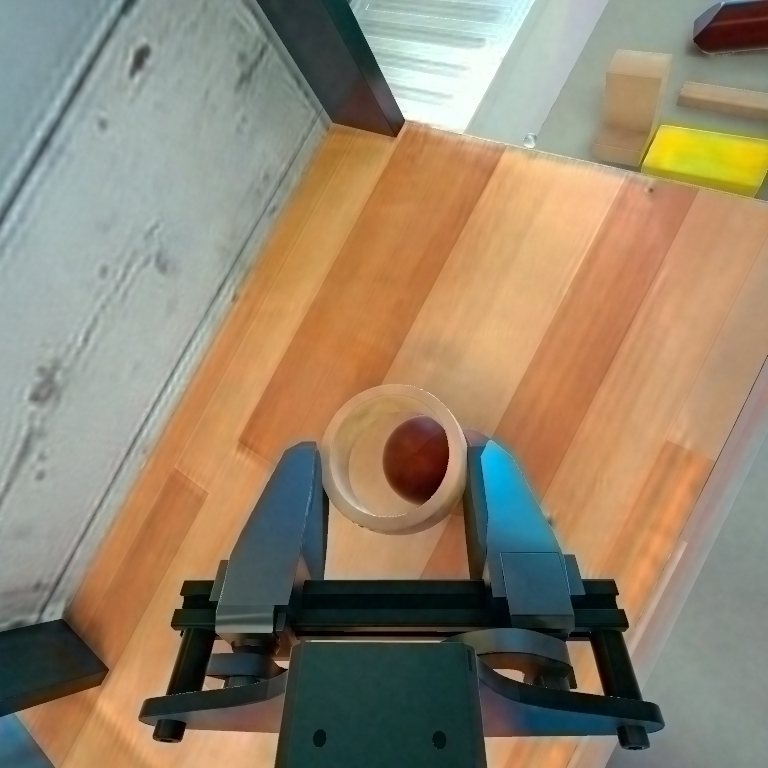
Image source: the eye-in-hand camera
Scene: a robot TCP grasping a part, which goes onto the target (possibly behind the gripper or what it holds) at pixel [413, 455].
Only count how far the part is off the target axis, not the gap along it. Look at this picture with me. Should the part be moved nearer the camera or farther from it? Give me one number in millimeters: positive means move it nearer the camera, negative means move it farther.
+1.8 mm
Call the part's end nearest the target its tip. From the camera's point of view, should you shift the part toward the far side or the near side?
The near side
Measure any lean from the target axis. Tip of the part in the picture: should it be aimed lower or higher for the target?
higher
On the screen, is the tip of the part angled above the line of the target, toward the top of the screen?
No
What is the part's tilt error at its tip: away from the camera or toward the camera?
The tip is off by 2° away from the camera.
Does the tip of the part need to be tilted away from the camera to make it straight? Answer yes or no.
no
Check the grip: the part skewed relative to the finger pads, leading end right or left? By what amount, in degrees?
right, 13°
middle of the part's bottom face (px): [401, 464]
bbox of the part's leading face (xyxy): [337, 400, 469, 535]
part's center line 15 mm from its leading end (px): [388, 453]
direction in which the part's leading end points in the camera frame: [0.28, 0.35, 0.90]
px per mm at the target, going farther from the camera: 3.1
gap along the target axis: 3.8 mm
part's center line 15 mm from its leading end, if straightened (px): [384, 460]
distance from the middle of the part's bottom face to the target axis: 4.0 mm
